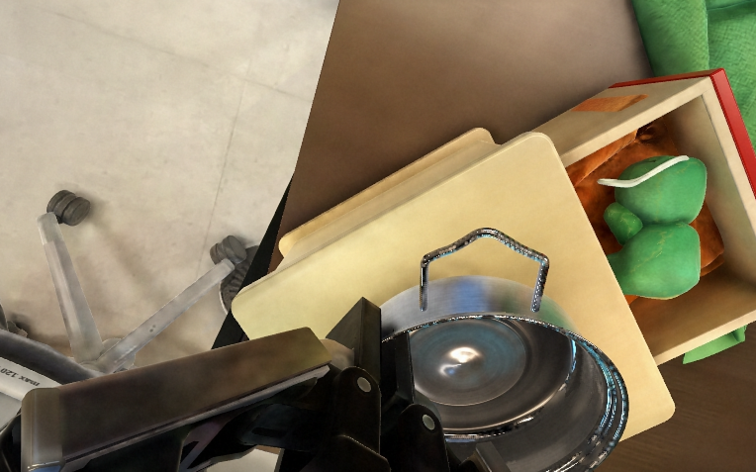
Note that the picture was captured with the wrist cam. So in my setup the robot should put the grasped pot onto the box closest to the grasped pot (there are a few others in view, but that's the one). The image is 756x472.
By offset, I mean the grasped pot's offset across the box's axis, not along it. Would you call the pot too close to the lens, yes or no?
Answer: Yes

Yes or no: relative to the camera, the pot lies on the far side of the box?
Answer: No

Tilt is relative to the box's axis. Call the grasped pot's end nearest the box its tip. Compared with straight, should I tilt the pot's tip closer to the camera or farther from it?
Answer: Farther from the camera.
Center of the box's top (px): (458, 361)
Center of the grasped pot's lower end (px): (462, 361)
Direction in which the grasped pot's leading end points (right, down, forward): [0.03, -0.51, 0.86]
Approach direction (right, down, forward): [0.01, -0.25, 0.97]
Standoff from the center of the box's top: 20.4 mm
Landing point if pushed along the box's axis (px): (454, 337)
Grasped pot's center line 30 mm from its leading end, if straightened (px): (477, 408)
